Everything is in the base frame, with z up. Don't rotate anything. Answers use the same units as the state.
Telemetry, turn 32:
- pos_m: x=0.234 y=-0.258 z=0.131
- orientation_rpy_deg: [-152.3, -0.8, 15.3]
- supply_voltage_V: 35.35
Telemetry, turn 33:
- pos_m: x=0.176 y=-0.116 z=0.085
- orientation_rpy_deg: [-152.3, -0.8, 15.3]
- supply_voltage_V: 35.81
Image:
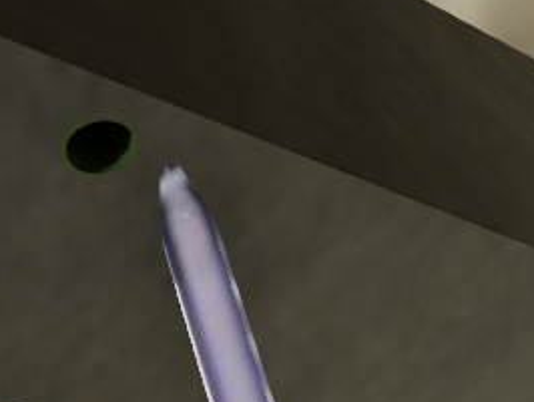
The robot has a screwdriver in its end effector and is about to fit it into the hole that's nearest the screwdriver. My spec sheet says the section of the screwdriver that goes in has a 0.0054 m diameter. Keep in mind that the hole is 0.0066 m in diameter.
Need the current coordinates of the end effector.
x=0.176 y=-0.116 z=0.085
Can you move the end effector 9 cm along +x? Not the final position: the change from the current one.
x=0.090 y=0.000 z=0.000
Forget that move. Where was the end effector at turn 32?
x=0.234 y=-0.258 z=0.131
